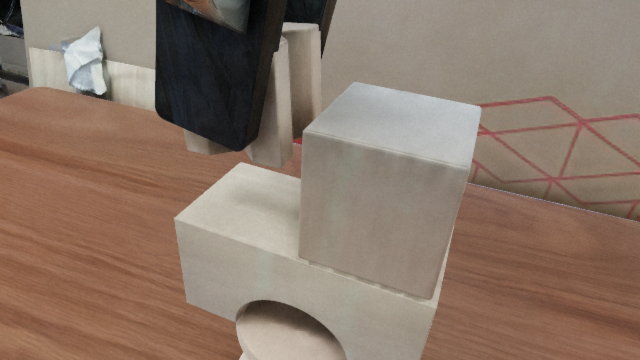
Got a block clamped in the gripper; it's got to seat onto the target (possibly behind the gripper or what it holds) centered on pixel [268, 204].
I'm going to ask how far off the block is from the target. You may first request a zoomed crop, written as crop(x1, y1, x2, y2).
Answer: crop(110, 0, 410, 300)
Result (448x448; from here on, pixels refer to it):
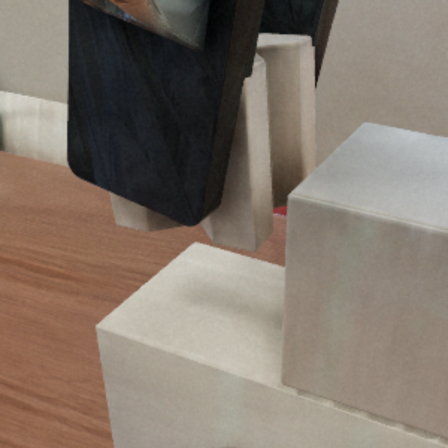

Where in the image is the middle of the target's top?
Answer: (237, 304)

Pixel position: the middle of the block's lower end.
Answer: (222, 206)

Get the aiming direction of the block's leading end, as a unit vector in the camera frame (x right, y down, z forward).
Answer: [0.01, 0.86, 0.51]

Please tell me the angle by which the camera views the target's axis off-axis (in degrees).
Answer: 53.1°

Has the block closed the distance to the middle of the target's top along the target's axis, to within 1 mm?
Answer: No

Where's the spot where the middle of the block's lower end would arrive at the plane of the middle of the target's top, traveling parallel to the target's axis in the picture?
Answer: (223, 281)

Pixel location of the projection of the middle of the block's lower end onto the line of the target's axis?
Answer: (236, 227)

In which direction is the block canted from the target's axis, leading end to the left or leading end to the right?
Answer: Right

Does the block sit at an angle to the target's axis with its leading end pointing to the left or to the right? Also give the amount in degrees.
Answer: Right, 4.1°

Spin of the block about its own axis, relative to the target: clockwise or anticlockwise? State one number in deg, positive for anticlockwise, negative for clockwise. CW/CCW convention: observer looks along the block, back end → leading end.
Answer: +0.3

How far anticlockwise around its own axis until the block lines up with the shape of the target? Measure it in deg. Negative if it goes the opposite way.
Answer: -0.3

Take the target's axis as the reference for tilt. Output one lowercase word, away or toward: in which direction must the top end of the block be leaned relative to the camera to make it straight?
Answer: toward

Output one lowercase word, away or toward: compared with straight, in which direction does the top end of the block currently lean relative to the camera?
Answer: away

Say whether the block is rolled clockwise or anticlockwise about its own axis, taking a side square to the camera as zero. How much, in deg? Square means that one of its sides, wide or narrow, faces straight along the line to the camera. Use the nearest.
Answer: Clockwise, 31.3°

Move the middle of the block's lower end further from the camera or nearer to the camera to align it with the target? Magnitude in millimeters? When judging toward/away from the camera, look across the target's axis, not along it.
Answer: Nearer, 6.9 mm

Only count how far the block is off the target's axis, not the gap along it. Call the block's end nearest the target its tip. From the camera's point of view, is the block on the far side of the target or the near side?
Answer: The far side

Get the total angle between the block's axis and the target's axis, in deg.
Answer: 5.3°
